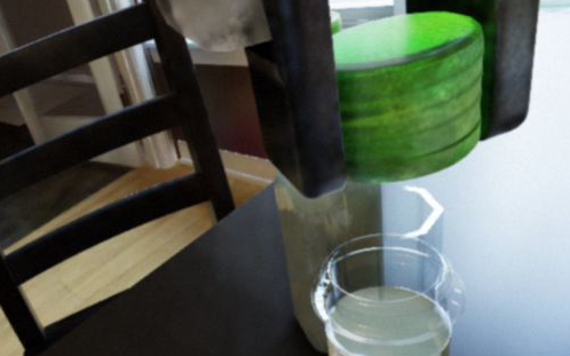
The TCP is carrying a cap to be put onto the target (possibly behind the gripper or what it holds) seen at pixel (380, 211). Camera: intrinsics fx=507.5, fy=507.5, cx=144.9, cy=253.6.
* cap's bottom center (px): (389, 144)
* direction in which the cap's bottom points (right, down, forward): [0.30, 0.78, 0.54]
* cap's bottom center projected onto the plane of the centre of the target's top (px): (391, 214)

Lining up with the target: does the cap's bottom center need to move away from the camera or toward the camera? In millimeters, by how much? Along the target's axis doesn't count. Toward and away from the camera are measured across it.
away, 1.1 mm
